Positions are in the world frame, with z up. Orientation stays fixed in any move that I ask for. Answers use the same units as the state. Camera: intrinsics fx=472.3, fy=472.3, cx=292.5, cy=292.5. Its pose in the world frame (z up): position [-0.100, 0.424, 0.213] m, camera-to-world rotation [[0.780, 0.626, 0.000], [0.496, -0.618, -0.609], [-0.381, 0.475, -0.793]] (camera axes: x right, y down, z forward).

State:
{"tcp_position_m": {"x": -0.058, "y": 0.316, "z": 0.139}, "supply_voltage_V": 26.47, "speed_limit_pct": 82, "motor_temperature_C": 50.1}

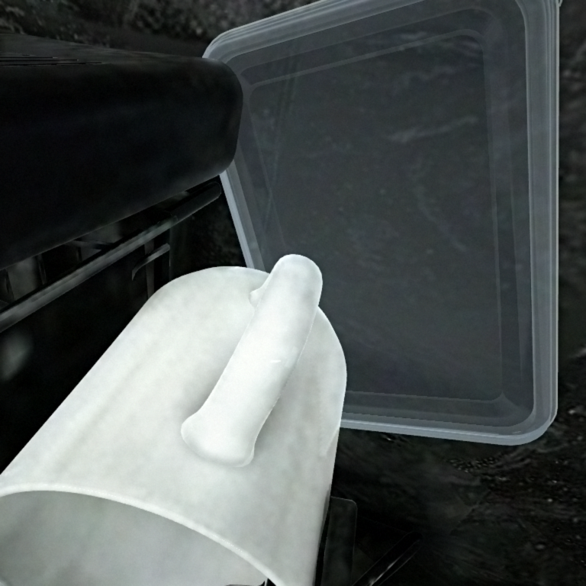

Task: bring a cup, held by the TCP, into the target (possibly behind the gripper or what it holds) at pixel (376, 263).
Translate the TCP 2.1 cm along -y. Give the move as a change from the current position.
{"x": 0.000, "y": -0.021, "z": 0.000}
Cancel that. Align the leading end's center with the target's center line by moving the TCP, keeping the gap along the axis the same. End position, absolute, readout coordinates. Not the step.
{"x": -0.034, "y": 0.335, "z": 0.139}
